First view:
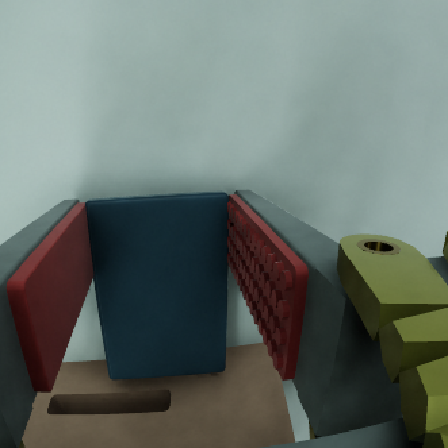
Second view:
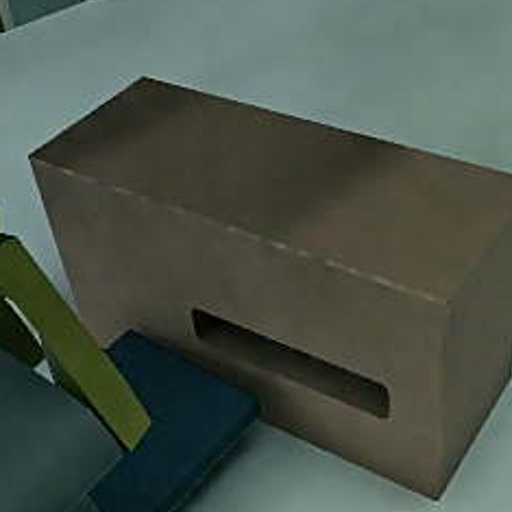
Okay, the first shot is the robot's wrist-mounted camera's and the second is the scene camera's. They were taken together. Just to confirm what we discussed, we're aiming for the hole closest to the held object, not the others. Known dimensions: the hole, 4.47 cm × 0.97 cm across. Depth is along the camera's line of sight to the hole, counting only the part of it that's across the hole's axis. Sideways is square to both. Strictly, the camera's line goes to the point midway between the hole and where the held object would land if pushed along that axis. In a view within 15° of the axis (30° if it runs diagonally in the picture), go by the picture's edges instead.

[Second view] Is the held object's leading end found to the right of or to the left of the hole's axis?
Left
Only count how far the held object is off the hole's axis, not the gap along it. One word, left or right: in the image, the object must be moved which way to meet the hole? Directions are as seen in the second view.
right
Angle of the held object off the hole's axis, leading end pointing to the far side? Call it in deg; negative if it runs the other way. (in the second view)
-10
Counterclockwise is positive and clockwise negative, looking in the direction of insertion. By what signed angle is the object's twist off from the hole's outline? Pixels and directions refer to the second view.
+7°
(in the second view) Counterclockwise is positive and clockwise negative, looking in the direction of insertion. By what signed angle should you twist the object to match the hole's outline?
-7°
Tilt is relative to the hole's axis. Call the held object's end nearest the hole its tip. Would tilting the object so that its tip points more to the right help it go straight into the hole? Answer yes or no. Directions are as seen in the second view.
no
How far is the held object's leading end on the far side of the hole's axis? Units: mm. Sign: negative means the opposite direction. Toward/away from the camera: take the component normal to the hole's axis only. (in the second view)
19.4
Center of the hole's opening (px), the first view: (106, 403)
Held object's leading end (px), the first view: (167, 374)
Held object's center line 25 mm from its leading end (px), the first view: (163, 312)
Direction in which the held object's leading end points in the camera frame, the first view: [0.05, 0.94, 0.34]
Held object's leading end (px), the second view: (194, 365)
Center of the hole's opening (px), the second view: (285, 361)
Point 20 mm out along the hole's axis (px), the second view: (224, 433)
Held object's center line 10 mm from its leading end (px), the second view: (160, 399)
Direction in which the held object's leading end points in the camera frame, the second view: [0.63, -0.62, 0.46]
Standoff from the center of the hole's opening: 3.2 mm
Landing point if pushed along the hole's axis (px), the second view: (203, 356)
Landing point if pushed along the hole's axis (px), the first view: (169, 379)
